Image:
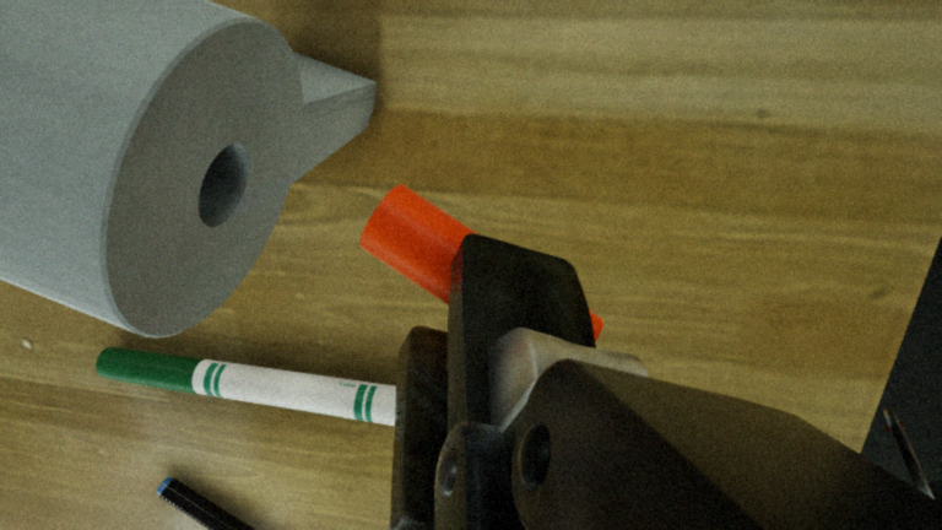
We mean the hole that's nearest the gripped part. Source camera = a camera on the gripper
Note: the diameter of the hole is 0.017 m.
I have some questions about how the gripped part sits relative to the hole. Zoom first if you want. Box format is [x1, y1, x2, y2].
[90, 0, 460, 370]
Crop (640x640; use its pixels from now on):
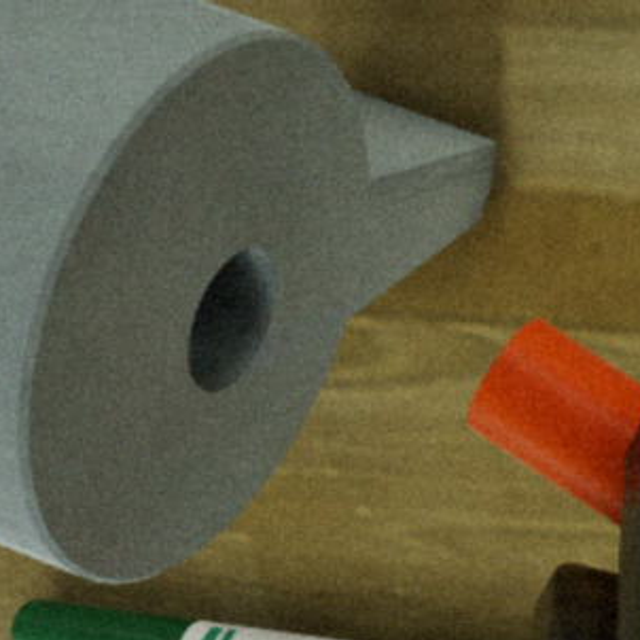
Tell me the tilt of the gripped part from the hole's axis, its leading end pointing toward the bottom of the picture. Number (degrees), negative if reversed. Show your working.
Leading end at (504, 372)
10 mm back along its center line: (578, 421)
If it were straight, that would be at (587, 403)
The difference has a component of 19.7 px toward the bottom of the picture
At about 9.04 px/mm, that's 19.7 / 9.04 = 2.2 mm
Its rear end leans asin(2.2 / 10) = 13° that way, so its leading end points toward the top of the picture
Answer: -13
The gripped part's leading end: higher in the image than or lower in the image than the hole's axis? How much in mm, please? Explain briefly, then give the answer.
Leading end at (504, 372), hole at (234, 321)
Gap along the axis ≈ 30.9 mm
Pushed straight in, it lands at (251, 276)
Its miss has a component of 47.2 px toward the top of the picture
Scale that way ≈ 8.86 px/mm
Offset = 47.2 / 8.86 = 5.3 mm
Answer: higher, 5.3 mm
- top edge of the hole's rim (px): (261, 250)
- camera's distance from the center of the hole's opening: 12.8 cm
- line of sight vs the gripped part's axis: 77°
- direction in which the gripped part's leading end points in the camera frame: [-0.83, -0.55, 0.05]
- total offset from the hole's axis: 5.3 mm
